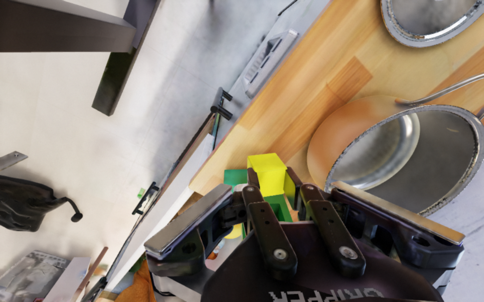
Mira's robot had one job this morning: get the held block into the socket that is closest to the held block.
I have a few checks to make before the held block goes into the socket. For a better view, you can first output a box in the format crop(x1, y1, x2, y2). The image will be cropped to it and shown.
crop(190, 140, 320, 270)
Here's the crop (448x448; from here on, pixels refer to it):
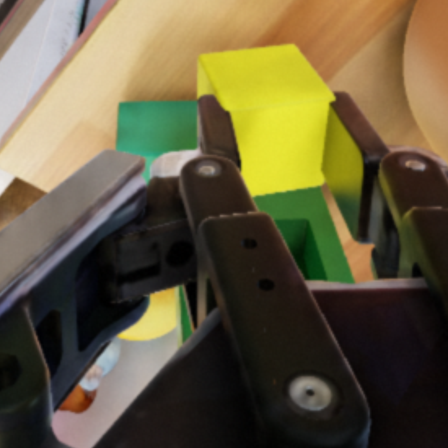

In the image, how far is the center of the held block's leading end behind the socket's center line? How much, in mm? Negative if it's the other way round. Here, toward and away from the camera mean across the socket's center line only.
-6.4

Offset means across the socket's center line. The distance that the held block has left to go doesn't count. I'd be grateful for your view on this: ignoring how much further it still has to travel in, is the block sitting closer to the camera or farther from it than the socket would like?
closer

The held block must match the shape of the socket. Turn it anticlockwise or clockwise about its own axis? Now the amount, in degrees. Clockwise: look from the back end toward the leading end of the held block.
9° clockwise

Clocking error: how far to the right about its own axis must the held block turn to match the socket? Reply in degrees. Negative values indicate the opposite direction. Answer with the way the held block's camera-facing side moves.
-9

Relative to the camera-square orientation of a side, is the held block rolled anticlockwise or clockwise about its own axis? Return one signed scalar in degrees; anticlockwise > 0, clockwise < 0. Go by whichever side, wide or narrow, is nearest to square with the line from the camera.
21

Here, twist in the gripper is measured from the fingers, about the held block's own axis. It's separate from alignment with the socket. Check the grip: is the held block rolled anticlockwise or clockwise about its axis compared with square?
anticlockwise

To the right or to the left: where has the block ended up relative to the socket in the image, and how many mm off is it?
To the left, 7.7 mm
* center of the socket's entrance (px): (272, 253)
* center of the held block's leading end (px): (257, 160)
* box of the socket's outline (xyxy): [221, 218, 331, 293]
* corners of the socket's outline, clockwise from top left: (221, 220), (308, 218), (331, 291), (231, 293)
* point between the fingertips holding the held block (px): (272, 121)
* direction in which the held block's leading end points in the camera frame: [0.00, 0.88, 0.47]
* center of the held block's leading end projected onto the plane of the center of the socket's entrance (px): (247, 264)
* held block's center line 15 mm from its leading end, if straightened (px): (261, 117)
